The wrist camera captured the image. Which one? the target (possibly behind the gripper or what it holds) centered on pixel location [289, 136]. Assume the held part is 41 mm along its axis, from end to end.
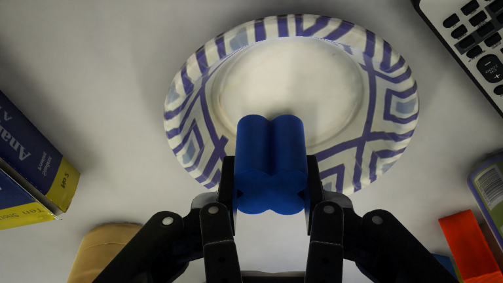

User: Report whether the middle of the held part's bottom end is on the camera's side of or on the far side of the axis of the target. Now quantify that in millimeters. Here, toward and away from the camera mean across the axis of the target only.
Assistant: camera's side, 9.7 mm
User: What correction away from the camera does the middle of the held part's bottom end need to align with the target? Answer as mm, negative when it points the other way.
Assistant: +9.7
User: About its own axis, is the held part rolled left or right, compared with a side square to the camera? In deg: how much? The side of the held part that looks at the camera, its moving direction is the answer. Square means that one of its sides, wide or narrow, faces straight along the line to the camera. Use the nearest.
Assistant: right, 2°
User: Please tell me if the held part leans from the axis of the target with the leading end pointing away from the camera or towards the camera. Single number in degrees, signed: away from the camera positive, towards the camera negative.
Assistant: 0
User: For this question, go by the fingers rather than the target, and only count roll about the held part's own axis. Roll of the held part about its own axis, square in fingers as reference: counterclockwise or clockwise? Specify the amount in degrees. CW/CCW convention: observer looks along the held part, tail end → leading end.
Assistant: 0°
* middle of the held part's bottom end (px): [269, 138]
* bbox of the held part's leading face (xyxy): [236, 113, 304, 160]
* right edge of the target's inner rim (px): [402, 128]
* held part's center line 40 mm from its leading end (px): [271, 194]
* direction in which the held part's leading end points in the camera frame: [0.02, -0.70, 0.72]
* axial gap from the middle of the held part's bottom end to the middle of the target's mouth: 11.2 mm
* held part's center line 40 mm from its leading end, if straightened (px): [272, 194]
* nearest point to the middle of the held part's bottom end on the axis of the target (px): [290, 149]
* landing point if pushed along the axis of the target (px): [269, 125]
